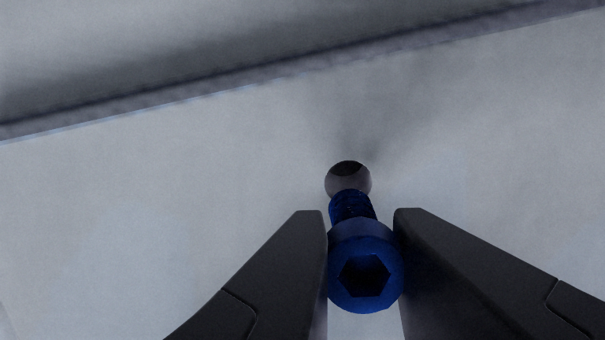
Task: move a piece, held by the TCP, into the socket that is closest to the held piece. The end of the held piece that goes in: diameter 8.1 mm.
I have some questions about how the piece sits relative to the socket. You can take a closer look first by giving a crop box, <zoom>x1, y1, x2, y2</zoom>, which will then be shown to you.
<zoom>250, 110, 460, 320</zoom>
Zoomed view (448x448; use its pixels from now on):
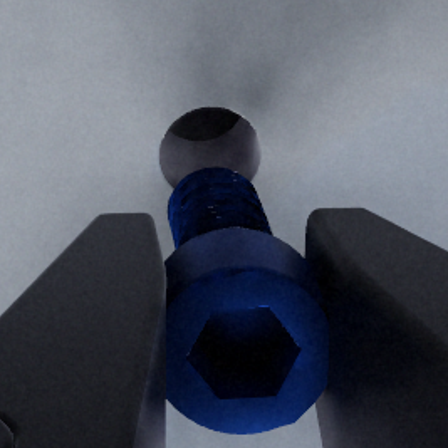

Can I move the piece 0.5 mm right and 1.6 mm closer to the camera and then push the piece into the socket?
No. Swing the piece's back end 5 degrees farther from the camera, pivoting on its leading end. Then make that move, and slide it straight in.

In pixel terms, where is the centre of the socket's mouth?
[210, 155]

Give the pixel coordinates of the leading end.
[213, 208]

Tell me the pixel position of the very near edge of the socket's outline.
[202, 108]

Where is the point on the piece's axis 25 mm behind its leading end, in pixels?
[240, 333]

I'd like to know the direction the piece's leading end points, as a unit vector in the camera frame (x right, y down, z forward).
[-0.01, -0.29, 0.96]

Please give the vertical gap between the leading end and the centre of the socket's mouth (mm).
7.8 mm
